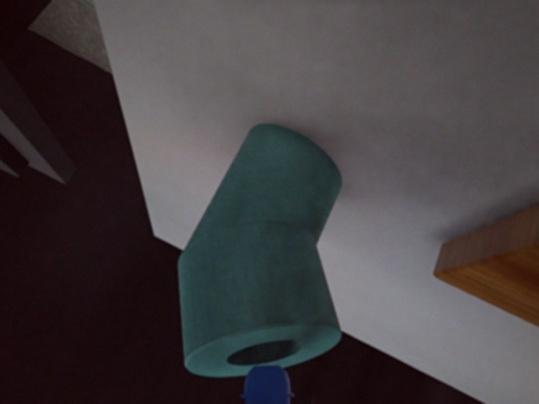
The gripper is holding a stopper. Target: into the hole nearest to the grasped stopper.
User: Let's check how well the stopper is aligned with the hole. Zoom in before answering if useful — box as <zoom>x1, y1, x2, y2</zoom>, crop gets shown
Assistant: <zoom>200, 244, 360, 404</zoom>
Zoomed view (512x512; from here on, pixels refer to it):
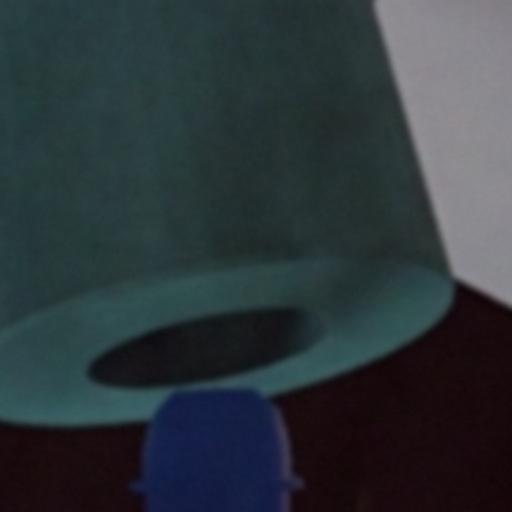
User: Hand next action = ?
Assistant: Tilt the stopper's back end 10° to the right and 10° nearer to the camera, pivoting on its leading end. Then slide it straight in.
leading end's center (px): (215, 390)
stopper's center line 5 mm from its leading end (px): (216, 461)
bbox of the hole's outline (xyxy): [86, 307, 333, 389]
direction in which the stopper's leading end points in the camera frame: [-0.02, -0.91, 0.42]
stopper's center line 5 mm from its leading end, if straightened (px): (227, 459)
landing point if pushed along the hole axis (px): (208, 351)
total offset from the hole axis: 0 mm
